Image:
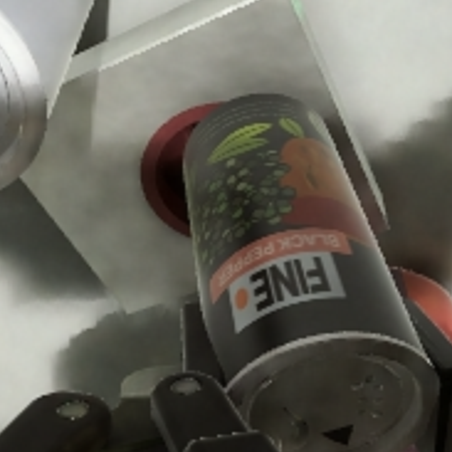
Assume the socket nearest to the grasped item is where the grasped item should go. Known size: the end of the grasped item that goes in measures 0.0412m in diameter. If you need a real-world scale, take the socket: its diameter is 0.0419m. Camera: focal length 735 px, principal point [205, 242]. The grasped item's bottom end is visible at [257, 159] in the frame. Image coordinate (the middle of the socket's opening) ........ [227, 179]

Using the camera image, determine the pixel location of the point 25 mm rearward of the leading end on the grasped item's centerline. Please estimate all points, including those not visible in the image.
[272, 214]

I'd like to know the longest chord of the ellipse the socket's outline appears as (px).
145

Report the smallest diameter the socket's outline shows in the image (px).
118

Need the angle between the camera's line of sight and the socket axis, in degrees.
36

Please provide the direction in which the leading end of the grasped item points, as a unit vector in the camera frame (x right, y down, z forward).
[-0.09, -0.63, 0.77]

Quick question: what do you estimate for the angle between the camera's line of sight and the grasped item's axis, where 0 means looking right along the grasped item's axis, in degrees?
34

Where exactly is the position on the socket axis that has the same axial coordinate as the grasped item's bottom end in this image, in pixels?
[226, 188]

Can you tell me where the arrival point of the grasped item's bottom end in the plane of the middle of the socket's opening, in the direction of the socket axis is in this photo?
[257, 150]

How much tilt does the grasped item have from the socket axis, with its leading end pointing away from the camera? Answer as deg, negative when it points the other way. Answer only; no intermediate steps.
1

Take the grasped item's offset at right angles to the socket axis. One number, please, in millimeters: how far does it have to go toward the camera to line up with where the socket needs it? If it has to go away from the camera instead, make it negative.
-10.0 mm

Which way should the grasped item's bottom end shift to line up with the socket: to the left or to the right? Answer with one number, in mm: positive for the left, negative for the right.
8.4

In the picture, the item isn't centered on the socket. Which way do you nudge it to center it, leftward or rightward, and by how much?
Leftward, 8.4 mm
